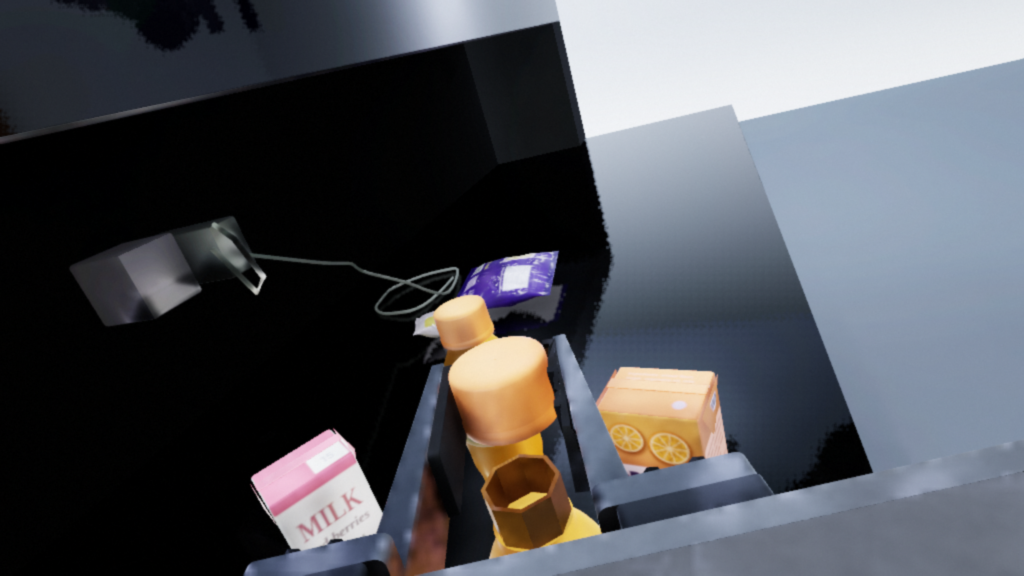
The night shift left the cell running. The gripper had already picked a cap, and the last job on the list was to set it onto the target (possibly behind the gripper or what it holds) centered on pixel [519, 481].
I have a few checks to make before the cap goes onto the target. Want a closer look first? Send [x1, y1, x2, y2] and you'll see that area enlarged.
[410, 340, 630, 560]
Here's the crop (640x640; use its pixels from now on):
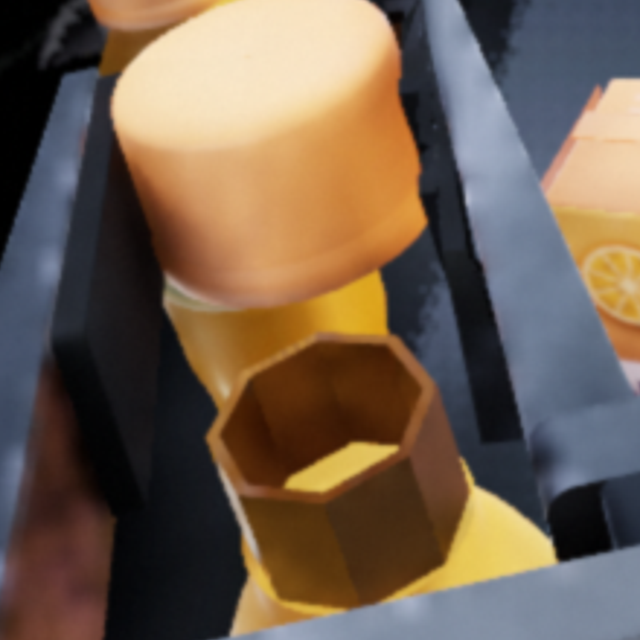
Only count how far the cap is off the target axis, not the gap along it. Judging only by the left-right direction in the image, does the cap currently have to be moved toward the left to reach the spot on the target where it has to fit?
Yes
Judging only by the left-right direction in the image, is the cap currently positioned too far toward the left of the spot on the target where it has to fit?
No
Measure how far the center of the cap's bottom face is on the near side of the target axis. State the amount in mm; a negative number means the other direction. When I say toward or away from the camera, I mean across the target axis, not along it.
-5.0
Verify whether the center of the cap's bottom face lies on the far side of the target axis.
yes
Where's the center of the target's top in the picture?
(318, 410)
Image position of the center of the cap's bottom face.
(297, 211)
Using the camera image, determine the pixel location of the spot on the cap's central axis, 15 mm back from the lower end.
(258, 91)
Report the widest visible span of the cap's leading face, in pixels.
293 px
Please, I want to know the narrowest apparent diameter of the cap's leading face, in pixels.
161 px
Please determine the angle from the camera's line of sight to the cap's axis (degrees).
57.5°
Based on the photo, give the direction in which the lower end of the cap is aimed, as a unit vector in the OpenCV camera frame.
[0.27, 0.90, 0.35]
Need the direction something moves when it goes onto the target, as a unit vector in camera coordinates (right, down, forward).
[0.27, 0.89, 0.37]
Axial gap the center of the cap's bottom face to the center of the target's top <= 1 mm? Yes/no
no
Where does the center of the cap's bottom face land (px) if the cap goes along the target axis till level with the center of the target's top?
(349, 365)
